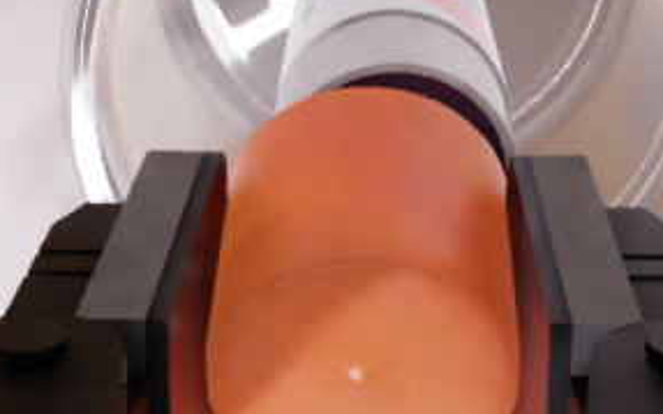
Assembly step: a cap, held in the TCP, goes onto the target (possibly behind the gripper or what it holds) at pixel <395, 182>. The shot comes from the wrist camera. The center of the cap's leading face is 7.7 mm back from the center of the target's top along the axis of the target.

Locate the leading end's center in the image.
(367, 205)
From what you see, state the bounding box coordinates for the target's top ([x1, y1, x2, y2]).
[271, 63, 519, 297]
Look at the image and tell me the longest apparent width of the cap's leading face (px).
282
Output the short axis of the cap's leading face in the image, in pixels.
230
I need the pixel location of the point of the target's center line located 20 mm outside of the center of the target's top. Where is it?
(398, 260)
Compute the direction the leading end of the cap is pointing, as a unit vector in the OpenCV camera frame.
[-0.01, -0.46, 0.89]
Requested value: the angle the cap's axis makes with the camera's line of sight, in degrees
36
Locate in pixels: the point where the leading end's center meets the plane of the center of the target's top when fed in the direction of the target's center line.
(368, 178)
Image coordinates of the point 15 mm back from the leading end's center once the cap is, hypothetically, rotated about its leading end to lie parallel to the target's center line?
(367, 268)
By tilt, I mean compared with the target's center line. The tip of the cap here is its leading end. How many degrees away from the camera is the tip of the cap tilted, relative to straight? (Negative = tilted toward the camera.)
-15°
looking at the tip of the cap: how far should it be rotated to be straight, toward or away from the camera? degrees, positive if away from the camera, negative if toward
+15°
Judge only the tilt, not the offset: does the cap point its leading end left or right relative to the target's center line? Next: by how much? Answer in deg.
1° right
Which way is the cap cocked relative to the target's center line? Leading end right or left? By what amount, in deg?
1° right
